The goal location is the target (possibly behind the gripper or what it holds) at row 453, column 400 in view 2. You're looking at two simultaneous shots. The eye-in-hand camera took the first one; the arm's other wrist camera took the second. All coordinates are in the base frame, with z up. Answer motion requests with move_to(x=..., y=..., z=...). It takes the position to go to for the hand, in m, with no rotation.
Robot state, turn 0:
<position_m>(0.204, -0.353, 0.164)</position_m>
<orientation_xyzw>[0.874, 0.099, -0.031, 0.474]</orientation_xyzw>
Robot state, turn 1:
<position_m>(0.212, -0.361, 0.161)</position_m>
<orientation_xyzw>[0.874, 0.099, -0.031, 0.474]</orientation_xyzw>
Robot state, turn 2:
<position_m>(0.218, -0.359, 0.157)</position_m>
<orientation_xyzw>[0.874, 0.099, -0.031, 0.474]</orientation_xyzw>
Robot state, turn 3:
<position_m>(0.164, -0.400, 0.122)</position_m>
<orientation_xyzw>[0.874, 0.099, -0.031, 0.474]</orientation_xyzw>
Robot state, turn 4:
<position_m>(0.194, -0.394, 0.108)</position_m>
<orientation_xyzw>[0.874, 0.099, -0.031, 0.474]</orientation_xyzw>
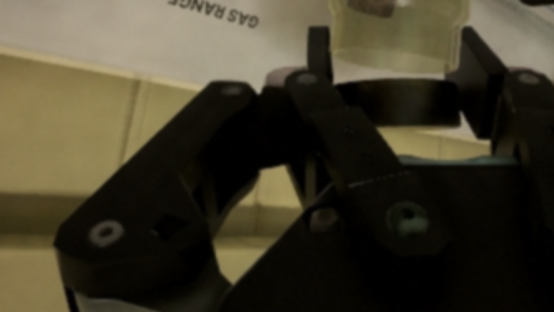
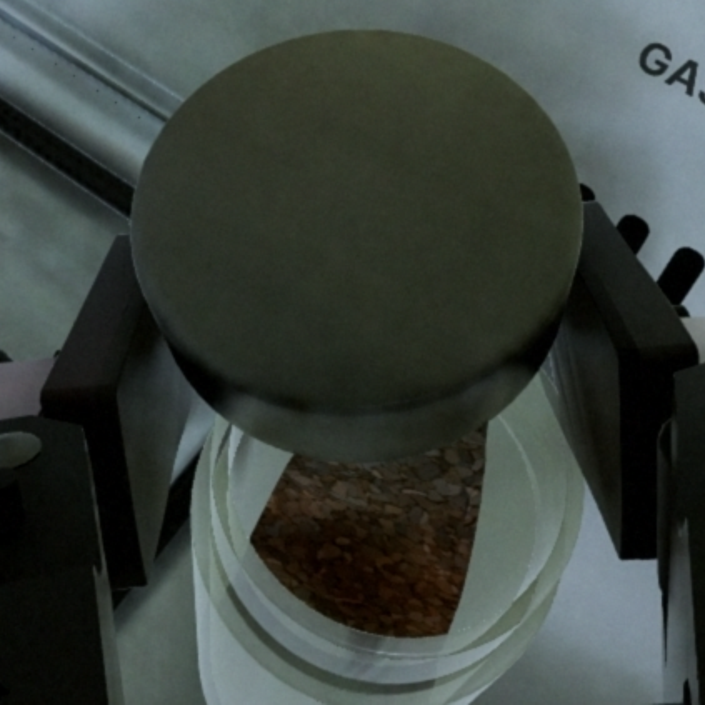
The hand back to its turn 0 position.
move_to(x=0.204, y=-0.353, z=0.164)
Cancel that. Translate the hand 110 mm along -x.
move_to(x=0.084, y=-0.394, z=0.108)
